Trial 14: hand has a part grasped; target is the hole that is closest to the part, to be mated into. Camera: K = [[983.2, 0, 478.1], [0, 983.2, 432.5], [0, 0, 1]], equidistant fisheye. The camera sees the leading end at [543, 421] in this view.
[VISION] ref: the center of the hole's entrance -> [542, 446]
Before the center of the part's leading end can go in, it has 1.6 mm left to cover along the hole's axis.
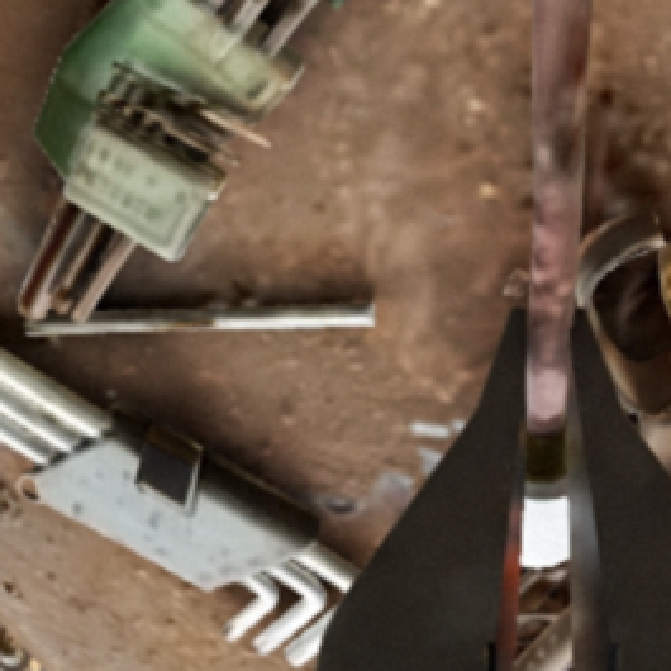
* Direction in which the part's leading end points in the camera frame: [0.03, 0.48, 0.88]
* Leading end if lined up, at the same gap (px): [542, 443]
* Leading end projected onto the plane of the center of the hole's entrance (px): [543, 425]
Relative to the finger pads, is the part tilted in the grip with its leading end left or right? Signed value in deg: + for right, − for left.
-0.4
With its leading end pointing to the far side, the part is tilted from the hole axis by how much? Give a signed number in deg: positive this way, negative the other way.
-4.5
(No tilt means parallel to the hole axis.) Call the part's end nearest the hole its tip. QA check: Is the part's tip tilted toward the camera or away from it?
The tip is tilted 4.5° toward the camera.
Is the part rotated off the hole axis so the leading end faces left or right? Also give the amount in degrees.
Left, 0.1°
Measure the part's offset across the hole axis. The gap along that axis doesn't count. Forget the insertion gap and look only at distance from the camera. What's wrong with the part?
Too far from the camera.
